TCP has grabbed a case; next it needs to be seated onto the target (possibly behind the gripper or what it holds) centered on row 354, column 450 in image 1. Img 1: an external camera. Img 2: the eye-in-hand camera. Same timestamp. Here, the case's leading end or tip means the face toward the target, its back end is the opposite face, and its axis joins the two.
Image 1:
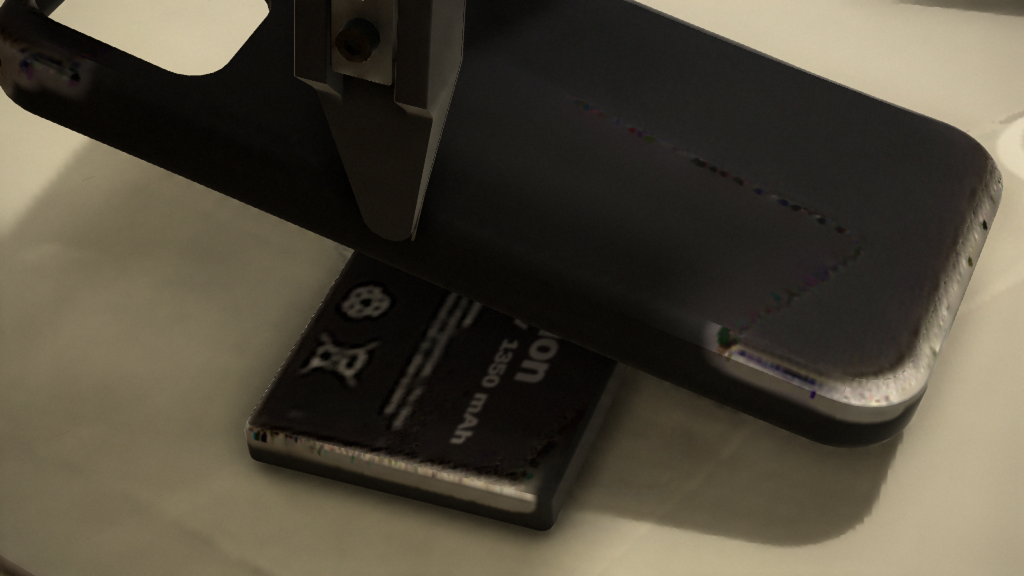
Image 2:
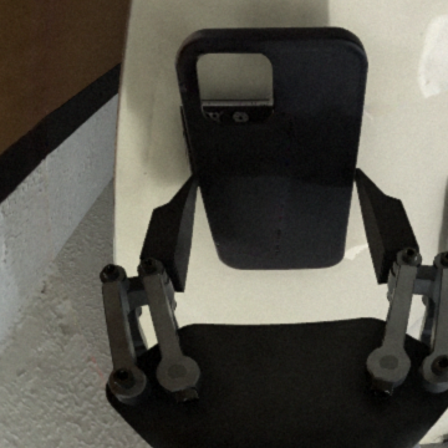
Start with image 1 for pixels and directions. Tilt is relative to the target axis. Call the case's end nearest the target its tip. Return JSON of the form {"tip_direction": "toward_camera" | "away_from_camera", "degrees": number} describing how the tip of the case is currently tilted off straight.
{"tip_direction": "away_from_camera", "degrees": 4}

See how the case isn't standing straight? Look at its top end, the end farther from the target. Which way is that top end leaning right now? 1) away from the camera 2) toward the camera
2

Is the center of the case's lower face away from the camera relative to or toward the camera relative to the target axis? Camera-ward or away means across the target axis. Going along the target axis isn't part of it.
Away

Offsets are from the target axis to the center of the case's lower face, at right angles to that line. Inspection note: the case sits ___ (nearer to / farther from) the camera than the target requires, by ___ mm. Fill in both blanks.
Farther from, 24.3 mm

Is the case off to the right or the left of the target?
It's off to the right.

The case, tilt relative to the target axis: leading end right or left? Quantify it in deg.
Left, 15°

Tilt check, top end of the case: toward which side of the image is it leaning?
Right
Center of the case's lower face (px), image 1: (499, 146)
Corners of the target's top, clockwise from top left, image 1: (365, 224), (654, 283), (548, 503), (235, 428)
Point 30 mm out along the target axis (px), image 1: (434, 216)
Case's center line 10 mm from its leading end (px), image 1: (510, 101)
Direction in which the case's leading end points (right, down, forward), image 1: [-0.19, 0.69, 0.69]
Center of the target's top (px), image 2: (229, 148)
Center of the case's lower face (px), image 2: (276, 171)
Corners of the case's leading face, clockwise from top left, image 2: (173, 29), (365, 22), (340, 251), (223, 255)
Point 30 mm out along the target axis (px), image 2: (219, 178)
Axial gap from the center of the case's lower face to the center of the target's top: 22.9 mm
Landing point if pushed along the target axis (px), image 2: (278, 148)
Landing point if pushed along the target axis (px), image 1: (508, 250)

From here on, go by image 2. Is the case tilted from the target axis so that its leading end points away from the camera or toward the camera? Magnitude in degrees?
Toward, 14°

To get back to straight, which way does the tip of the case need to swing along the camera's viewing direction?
Away from the camera
